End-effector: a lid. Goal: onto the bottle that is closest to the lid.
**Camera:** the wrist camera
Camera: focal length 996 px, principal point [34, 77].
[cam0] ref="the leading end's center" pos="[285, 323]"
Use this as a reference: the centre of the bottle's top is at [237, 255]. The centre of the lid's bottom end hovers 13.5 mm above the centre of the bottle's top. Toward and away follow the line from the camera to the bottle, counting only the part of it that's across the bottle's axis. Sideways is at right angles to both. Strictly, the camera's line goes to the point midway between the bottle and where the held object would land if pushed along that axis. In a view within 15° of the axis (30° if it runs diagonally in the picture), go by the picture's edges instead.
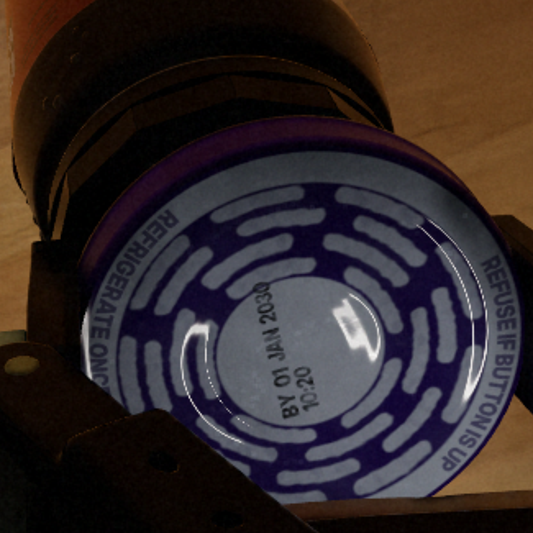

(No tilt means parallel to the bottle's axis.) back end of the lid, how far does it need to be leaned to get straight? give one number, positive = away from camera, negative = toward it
+14.3°

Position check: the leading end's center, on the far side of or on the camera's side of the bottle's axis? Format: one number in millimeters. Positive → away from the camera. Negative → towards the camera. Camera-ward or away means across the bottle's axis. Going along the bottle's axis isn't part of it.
3.5

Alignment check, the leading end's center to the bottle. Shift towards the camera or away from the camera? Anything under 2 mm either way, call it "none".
Towards

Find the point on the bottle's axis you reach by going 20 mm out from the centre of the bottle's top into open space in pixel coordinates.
[268, 346]

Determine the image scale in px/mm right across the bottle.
6.2

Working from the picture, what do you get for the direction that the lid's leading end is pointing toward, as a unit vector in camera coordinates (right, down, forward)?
[-0.01, -0.27, 0.96]

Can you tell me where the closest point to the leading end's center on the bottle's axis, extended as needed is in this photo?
[257, 314]

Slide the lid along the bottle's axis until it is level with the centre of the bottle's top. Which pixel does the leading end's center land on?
[263, 264]
